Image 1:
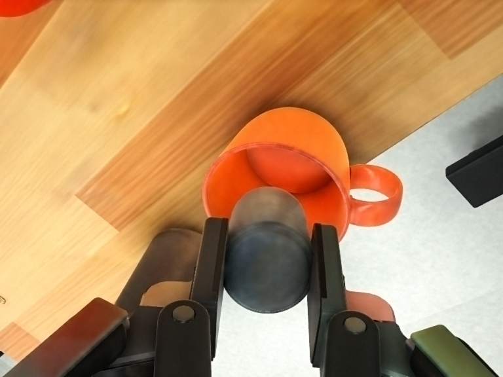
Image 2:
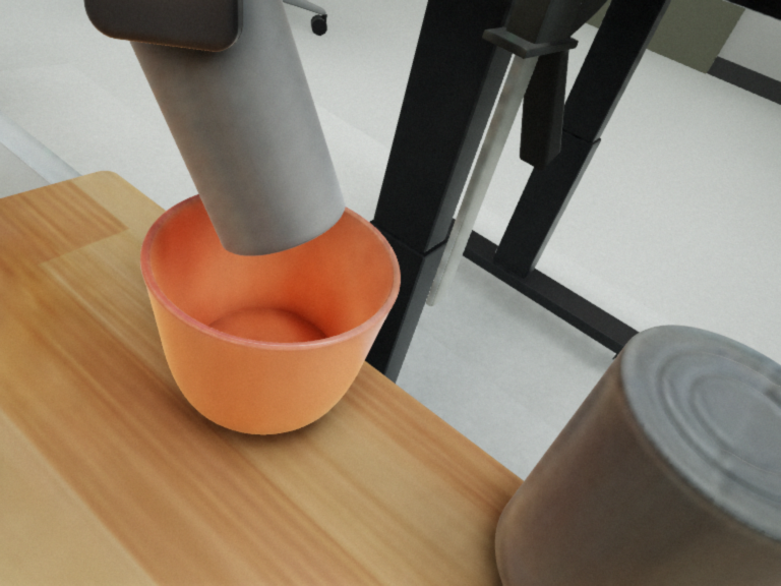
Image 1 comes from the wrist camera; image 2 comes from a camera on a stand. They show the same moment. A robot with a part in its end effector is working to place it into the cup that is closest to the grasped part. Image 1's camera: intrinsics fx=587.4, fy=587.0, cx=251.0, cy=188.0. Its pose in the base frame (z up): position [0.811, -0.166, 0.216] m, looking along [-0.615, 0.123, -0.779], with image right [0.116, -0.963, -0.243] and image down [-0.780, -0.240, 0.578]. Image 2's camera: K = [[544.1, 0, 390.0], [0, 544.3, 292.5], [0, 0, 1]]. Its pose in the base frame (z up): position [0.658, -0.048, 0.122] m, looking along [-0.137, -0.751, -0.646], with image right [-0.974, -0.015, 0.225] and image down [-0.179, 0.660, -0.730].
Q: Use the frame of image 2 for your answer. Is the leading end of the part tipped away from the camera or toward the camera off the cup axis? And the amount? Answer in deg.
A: 11° toward
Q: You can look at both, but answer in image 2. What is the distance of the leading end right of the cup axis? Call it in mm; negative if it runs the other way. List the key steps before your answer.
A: Leading end at (284, 223), cup at (278, 253)
Gap along the axis ≈ 8.7 mm
Pushed straight in, it lands at (280, 254)
Its miss has a component of 2.5 px right
Scale that way ≈ 4.43 px/mm
Offset = 2.5 / 4.43 = 0.6 mm
Answer: 0.6
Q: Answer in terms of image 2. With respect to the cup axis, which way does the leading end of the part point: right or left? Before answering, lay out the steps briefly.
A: Leading end at (284, 223)
30 mm back along its center line: (231, 85)
If it were straight, that would be at (300, 91)
The difference has a component of 71.3 px left
At about 5.53 px/mm, that's 71.3 / 5.53 = 12.9 mm
Its rear end leans asin(12.9 / 30) = 25° that way, so its leading end points right
Answer: right
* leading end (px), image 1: (268, 223)
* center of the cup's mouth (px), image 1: (274, 207)
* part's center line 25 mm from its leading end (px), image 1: (267, 242)
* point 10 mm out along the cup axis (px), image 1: (268, 224)
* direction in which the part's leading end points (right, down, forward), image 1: [0.03, -0.20, 0.98]
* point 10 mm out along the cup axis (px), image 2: (282, 218)
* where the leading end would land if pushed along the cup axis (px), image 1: (273, 208)
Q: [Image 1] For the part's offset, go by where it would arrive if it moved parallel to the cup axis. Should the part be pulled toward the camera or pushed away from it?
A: pulled
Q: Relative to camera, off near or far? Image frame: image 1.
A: Far
